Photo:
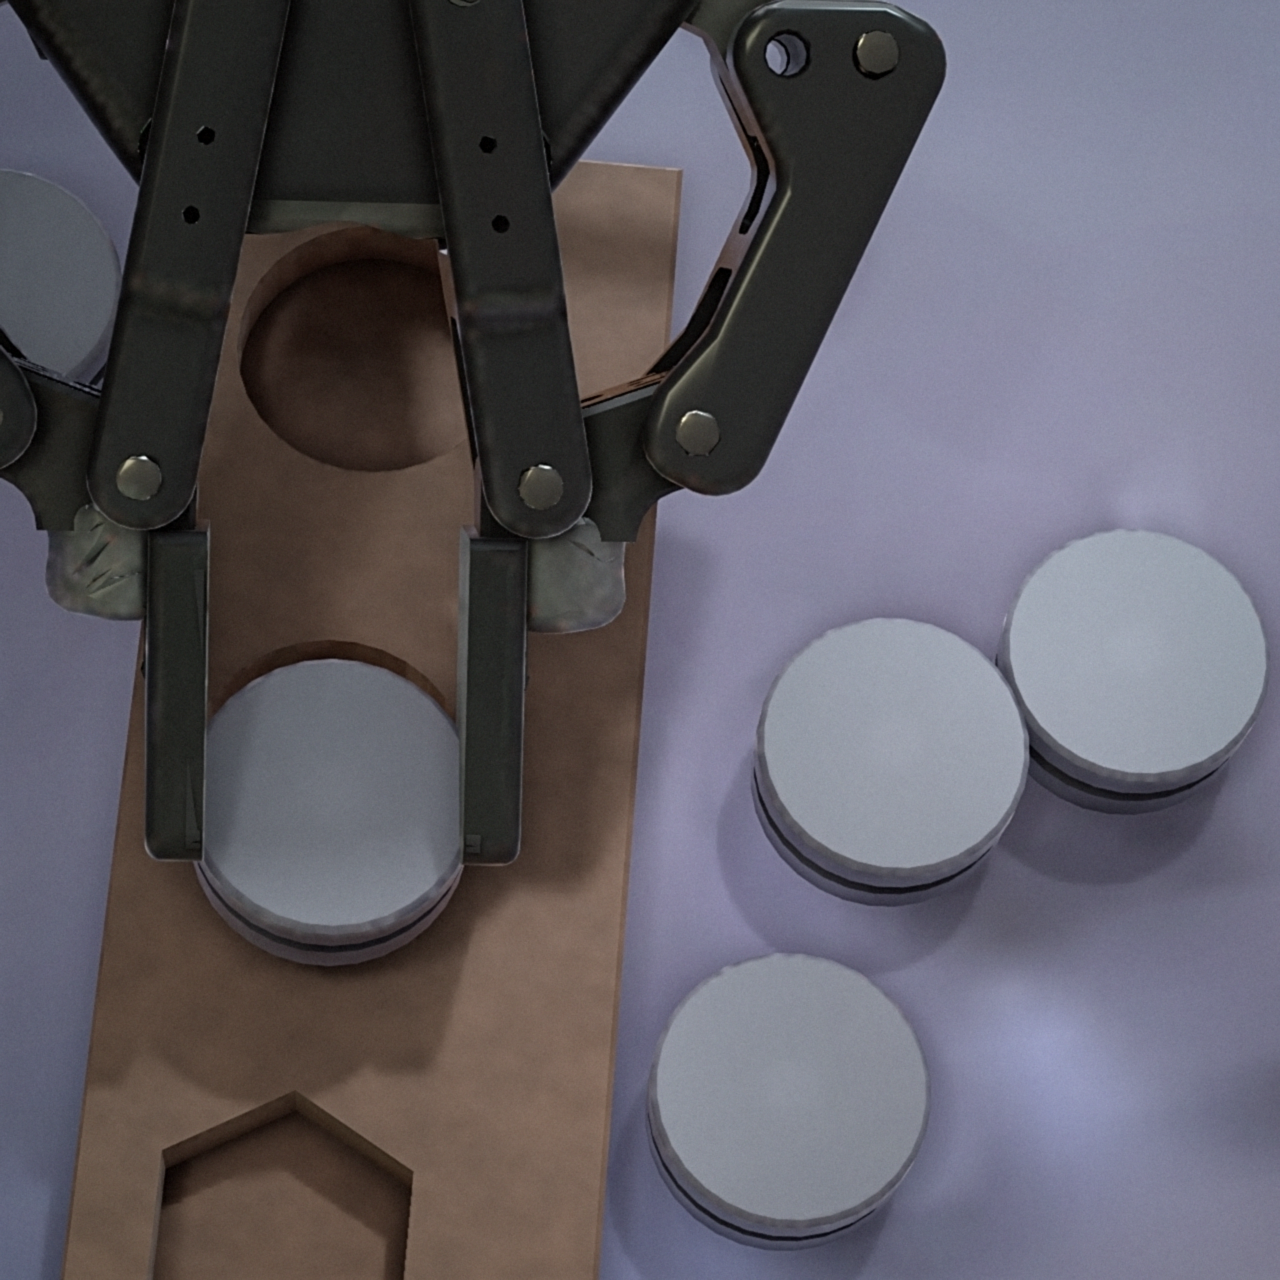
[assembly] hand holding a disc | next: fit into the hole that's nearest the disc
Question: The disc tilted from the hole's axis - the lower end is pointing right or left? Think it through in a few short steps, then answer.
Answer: Lower end at (329, 834)
10 mm back along its center line: (331, 808)
If it were straight, that would be at (328, 808)
The difference has a component of 2.9 px right
At about 8.45 px/mm, that's 2.9 / 8.45 = 0.3 mm
Its top leans asin(0.3 / 10) = 2° that way, so its lower end points left
=> Left

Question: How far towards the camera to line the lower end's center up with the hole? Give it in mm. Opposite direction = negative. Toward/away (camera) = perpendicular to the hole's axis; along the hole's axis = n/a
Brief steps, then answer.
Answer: Lower end at (329, 834), hole at (328, 772)
Gap along the axis ≈ 7.1 mm
Pushed straight in, it lands at (329, 852)
Its miss has a component of 80.5 px closer to the camera
Scale that way ≈ 7.72 px/mm
Offset = 80.5 / 7.72 = 10.4 mm
=> -10.4
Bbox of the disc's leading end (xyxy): [190, 704, 467, 967]
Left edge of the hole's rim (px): (186, 775)
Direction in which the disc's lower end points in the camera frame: [-0.10, 0.35, 0.93]
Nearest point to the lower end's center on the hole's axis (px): (328, 753)
